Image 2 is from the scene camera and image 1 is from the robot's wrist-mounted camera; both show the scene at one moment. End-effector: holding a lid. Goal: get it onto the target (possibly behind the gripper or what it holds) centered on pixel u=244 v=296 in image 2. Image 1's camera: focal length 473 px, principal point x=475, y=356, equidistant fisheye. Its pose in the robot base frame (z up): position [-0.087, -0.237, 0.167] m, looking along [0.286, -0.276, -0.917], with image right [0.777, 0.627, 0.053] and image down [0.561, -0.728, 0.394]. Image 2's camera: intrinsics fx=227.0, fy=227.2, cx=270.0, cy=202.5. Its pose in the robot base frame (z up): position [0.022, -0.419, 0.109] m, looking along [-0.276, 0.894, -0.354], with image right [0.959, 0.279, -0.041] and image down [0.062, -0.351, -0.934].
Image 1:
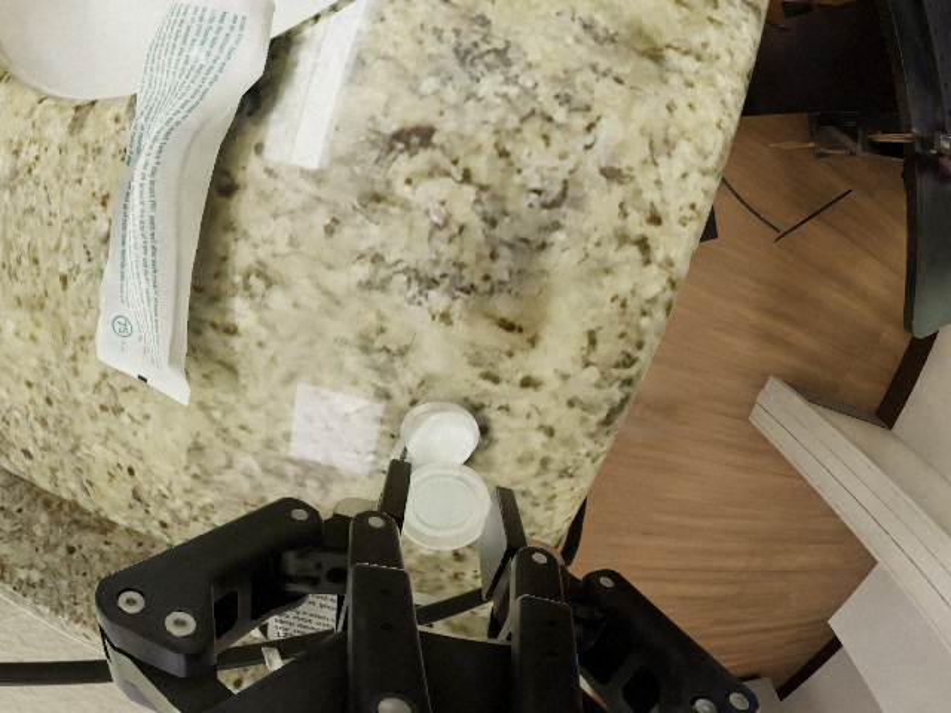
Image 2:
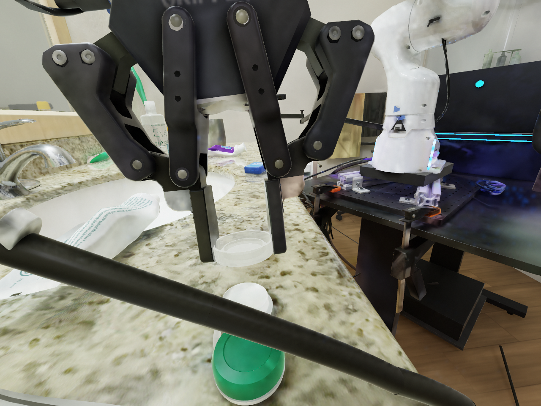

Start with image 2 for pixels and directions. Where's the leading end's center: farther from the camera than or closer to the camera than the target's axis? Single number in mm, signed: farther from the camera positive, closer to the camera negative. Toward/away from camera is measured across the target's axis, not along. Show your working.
Image 2: leading end at x=244, y=252, target at x=244, y=296
Image 1: leading end at x=443, y=501, target at x=439, y=444
Let g be the gap along the axis, d the offset away from image 2's camera, and s the offset to the right in image 2
s ≈ 2.2 mm
In image 2 it looks 21.4 mm out along the axis: 0.74 g + 0.67 d - 0.01 s = 21.4
In image 1 it looks 19.7 mm out along the axis: 0.56 g - 0.82 d + 0.14 s = 19.7
Solving: g = 31.1 mm, d = -2.4 mm
=> -2.4
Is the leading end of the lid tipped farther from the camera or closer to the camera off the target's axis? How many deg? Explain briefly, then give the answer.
If it were straight, the lid would be seen about 57° from end-on
It's seen about 67° from end-on
Its back end leans 67 - 57 = 10° farther from the camera, so its leading end points closer to the camera
=> Closer, 10 degrees
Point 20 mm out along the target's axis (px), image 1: x=439, y=475
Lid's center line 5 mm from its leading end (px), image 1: x=443, y=508
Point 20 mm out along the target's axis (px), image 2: x=242, y=268
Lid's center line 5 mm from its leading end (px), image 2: x=243, y=244
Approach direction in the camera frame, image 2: [0.04, 0.93, 0.35]
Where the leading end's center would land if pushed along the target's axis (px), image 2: x=249, y=298
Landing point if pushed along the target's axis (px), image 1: x=443, y=450
